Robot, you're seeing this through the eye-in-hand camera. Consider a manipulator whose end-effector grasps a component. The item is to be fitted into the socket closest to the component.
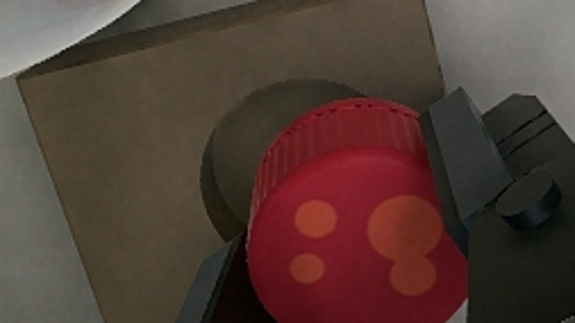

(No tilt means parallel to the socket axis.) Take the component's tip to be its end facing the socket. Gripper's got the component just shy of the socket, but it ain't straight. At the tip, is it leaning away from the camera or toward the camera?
Toward
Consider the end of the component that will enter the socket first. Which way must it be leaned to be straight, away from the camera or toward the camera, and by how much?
Away from the camera, 4°
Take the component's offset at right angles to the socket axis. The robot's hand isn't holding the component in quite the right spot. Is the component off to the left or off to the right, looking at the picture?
It's off to the right.
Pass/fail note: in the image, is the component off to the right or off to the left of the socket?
Off to the right
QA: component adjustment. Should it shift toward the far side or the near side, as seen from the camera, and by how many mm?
Far side, 3 mm
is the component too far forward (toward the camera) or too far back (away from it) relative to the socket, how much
too far forward, 3 mm
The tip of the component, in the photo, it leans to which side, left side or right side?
left
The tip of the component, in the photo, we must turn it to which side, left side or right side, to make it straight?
right
